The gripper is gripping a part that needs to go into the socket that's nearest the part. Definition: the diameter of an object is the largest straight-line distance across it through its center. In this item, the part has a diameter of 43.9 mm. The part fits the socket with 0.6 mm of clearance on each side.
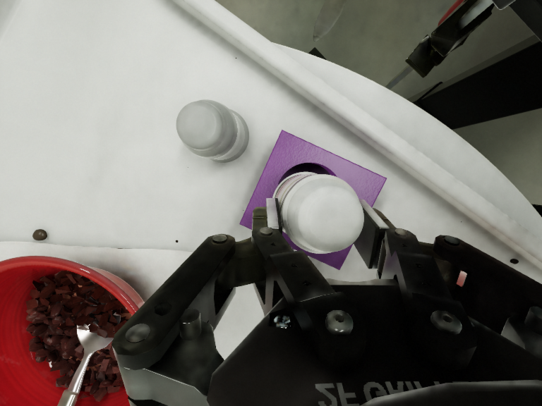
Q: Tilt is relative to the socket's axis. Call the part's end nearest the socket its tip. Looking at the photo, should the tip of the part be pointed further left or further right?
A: It should be pointed further right.
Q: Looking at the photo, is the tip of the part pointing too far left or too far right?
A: It's pointing too far left.
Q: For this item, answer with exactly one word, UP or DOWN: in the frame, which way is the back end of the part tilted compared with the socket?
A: UP
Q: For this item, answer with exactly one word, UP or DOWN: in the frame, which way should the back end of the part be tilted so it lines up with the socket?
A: DOWN
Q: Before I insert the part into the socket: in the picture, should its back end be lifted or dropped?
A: Dropped
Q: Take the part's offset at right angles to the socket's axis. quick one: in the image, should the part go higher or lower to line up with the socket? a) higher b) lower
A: a
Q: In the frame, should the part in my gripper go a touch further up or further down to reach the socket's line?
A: up
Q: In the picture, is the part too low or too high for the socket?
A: It's too low in the picture.
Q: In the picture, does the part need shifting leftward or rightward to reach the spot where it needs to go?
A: It needs shifting rightward.
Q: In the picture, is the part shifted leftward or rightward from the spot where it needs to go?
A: It's shifted leftward.
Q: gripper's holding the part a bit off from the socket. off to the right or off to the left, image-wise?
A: to the left
